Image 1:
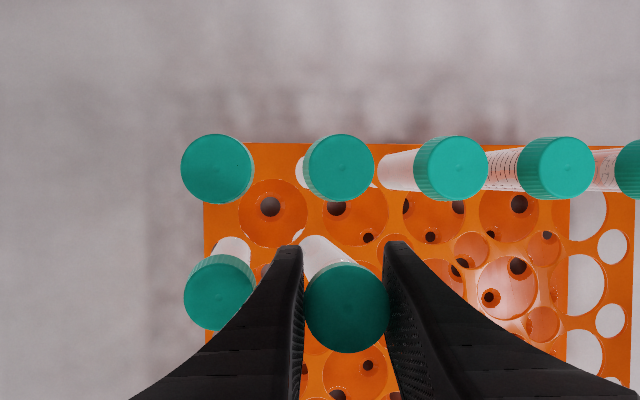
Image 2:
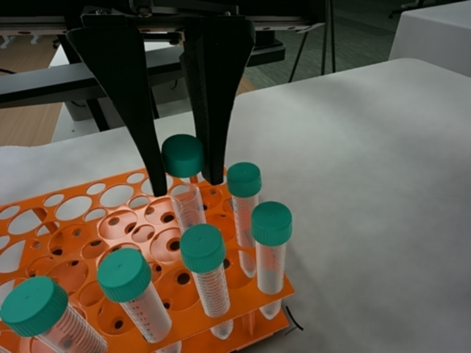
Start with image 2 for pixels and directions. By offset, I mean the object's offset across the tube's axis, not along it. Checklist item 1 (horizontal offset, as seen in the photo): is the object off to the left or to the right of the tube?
Right
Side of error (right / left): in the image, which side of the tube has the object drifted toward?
Right
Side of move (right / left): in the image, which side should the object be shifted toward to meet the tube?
Left
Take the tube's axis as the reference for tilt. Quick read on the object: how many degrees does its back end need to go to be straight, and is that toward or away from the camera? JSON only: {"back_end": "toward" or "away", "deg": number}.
{"back_end": "away", "deg": 10}
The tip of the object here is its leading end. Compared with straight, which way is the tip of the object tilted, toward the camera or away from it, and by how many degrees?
Away from the camera, 10°
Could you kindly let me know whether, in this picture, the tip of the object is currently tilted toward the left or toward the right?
The tip is tilted toward the left.
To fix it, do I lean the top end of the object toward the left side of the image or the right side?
Left side
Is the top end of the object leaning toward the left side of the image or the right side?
Right side
